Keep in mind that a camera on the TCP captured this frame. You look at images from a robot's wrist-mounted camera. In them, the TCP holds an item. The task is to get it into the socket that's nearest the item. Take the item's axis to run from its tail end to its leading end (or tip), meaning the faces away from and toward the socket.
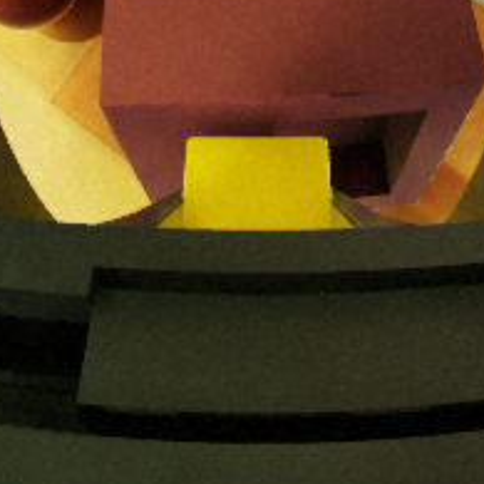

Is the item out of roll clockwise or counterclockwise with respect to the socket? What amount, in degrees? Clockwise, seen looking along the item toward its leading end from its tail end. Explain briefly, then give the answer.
Across its leading end, its midline runs from x=197, y=207 to x=319, y=207
Matched to the socket, that would run from x=197, y=207 to x=319, y=206
So it's rolled about 1° clockwise
=> 1° clockwise
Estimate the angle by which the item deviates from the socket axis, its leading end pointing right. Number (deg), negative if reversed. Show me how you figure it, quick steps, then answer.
Leading end at x=258, y=207
10 mm back along its center line: x=258, y=244
If it were straight, that would be at x=261, y=248
The difference has a component of 2.1 px left
At about 4.37 px/mm, that's 2.1 / 4.37 = 0.5 mm
Its tail end leans asin(0.5 / 10) = 3° that way, so its leading end points right
=> +3
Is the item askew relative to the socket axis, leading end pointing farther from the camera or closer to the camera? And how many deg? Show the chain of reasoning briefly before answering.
If it were straight, the item would be seen about 75° from end-on
It's seen about 60° from end-on
Its tail end leans 75 - 60 = 15° closer to the camera, so its leading end points farther from the camera
=> 15° farther
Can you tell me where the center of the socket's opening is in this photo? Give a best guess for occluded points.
x=341, y=165
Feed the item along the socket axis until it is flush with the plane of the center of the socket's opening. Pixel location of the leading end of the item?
x=255, y=166
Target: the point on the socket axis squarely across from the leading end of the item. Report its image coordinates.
x=346, y=205
